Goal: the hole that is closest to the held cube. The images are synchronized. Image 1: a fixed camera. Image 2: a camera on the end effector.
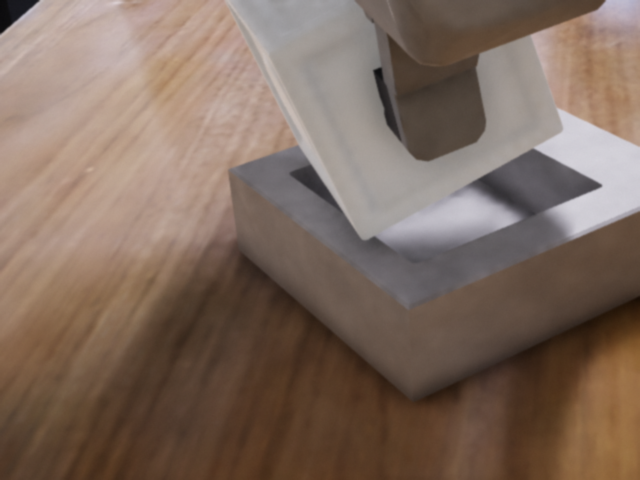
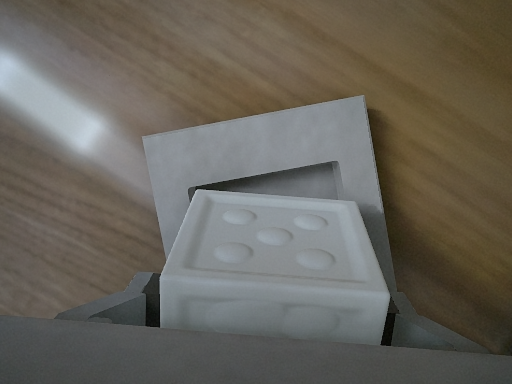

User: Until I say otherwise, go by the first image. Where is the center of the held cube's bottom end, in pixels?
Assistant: x=424, y=141

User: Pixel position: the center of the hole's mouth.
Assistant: x=440, y=179

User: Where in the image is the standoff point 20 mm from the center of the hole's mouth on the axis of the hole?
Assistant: x=438, y=107

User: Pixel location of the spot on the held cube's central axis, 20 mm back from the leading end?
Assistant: x=395, y=76

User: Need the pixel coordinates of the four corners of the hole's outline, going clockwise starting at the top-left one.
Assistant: x=287, y=173, x=462, y=111, x=604, y=185, x=413, y=264

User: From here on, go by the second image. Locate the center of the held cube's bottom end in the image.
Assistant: x=270, y=263

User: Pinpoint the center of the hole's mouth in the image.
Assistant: x=276, y=249

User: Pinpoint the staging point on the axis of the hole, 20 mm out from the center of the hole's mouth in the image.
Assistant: x=277, y=260

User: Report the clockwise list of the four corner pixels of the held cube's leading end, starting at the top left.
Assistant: x=195, y=187, x=357, y=200, x=335, y=330, x=193, y=319

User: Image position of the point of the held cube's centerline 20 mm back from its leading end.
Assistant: x=268, y=297

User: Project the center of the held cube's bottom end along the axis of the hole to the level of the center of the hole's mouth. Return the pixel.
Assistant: x=269, y=257

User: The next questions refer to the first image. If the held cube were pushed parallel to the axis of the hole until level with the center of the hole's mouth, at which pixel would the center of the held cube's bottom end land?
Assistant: x=425, y=178

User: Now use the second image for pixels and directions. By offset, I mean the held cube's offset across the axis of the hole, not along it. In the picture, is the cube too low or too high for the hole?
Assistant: It's too low in the picture.

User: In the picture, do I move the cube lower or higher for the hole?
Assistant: Move it higher in the picture.

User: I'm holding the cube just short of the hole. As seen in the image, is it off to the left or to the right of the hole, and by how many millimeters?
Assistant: To the left, 2 mm

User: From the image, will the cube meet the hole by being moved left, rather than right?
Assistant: No

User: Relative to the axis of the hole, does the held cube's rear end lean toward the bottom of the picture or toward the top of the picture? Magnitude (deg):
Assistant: Down, 19 degrees

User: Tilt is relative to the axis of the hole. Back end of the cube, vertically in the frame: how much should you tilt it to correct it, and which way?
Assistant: 19°, up

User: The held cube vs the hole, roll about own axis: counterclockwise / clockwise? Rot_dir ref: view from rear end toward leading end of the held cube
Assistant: Clockwise

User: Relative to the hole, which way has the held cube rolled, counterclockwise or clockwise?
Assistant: Clockwise

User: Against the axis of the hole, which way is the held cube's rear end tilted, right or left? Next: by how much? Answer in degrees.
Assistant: Left, 1 degree

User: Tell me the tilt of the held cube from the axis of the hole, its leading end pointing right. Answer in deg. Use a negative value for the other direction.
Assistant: +1

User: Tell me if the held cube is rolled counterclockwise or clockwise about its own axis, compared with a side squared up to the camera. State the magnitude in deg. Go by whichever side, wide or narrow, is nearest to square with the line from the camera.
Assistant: Clockwise, 3 degrees

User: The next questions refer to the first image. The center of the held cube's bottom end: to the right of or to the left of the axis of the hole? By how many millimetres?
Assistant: Left, 4 mm

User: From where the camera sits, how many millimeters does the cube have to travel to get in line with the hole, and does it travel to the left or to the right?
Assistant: 4 mm, to the right
